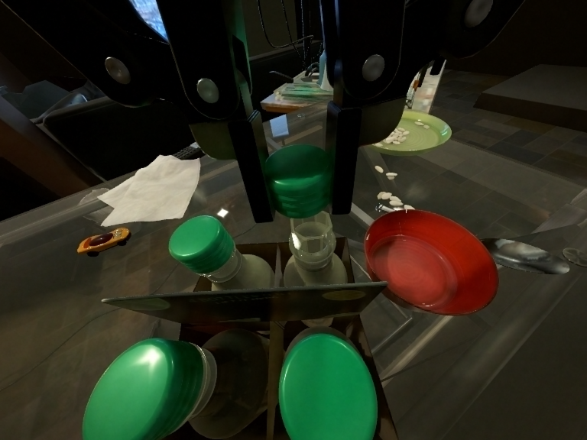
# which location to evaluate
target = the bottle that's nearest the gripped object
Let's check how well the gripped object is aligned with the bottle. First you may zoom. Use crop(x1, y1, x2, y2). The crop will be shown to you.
crop(250, 140, 370, 260)
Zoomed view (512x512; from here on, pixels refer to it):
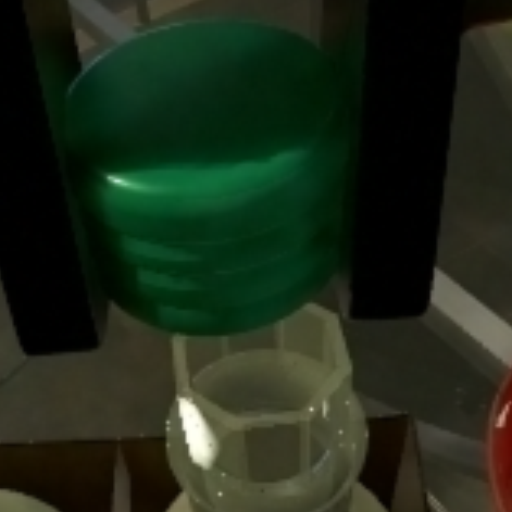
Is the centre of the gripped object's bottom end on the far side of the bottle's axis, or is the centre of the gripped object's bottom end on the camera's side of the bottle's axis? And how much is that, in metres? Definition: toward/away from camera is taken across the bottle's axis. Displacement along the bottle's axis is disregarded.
0.0050 m to the far side
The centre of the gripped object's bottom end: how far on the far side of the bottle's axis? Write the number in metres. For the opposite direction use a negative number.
0.0050
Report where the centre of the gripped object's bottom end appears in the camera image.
(216, 241)
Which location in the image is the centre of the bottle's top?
(258, 353)
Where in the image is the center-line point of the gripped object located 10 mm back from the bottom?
(207, 164)
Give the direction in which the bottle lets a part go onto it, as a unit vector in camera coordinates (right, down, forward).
[0.12, 0.62, 0.77]
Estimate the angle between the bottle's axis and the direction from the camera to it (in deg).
38
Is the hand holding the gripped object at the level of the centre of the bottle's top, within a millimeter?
No
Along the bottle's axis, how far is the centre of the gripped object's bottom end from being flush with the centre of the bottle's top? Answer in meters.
0.0129 m
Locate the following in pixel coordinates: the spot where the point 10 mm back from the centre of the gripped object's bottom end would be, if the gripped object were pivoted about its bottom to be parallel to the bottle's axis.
(206, 162)
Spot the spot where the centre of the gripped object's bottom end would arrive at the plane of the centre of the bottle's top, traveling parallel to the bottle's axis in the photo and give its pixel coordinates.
(226, 322)
